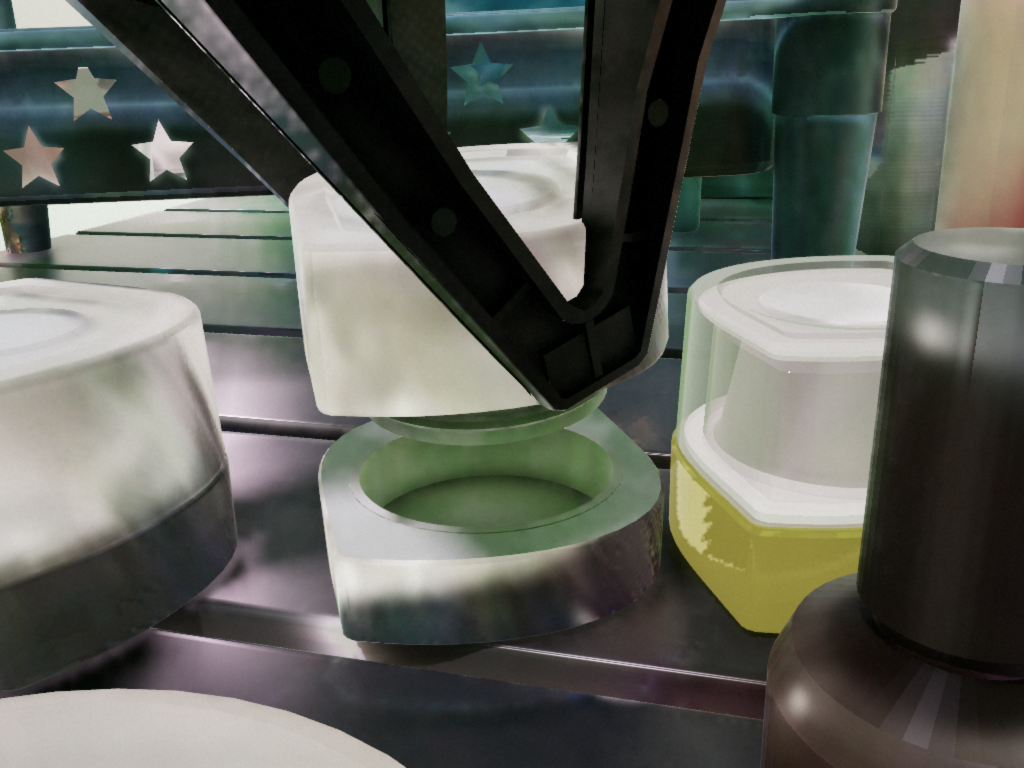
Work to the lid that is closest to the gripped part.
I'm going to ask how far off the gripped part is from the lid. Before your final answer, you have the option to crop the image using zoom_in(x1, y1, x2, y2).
zoom_in(300, 190, 740, 630)
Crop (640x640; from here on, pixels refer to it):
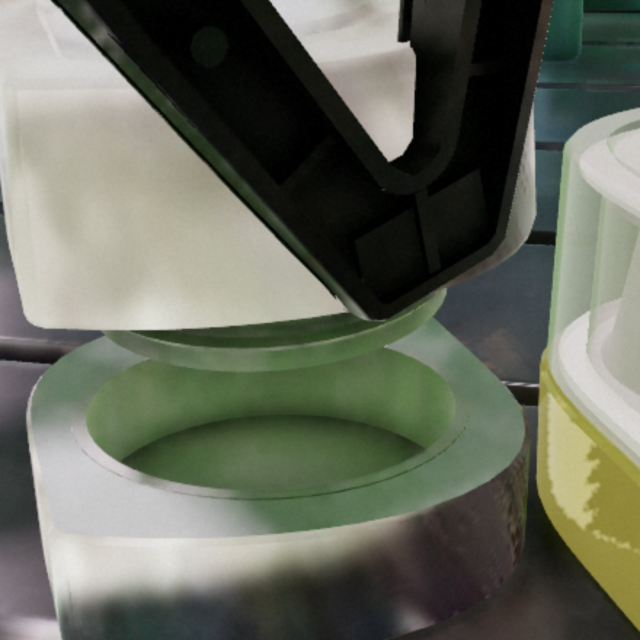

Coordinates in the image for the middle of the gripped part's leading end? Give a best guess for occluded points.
(268, 286)

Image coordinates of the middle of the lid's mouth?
(270, 400)

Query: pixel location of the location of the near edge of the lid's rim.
(274, 488)

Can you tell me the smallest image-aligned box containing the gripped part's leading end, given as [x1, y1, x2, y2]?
[90, 219, 446, 372]

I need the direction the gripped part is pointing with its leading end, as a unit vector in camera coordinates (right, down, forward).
[0.05, 0.91, 0.42]

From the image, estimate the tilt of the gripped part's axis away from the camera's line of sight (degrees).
65°

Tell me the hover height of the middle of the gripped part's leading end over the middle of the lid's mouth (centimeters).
1.26 cm

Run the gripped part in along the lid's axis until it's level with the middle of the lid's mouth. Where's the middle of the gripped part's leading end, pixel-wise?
(273, 401)

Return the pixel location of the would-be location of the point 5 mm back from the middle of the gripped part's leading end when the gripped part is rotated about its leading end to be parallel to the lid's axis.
(266, 239)

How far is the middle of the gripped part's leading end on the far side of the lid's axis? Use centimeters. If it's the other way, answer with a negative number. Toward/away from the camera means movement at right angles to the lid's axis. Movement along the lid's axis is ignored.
-0.03

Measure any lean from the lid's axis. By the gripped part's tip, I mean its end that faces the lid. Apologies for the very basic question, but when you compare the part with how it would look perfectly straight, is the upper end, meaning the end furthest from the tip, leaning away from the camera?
No

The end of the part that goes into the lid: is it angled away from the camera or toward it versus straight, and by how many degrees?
Away from the camera, 5°

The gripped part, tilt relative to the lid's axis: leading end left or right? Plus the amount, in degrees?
right, 2°

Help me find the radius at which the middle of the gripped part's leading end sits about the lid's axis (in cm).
0.04 cm
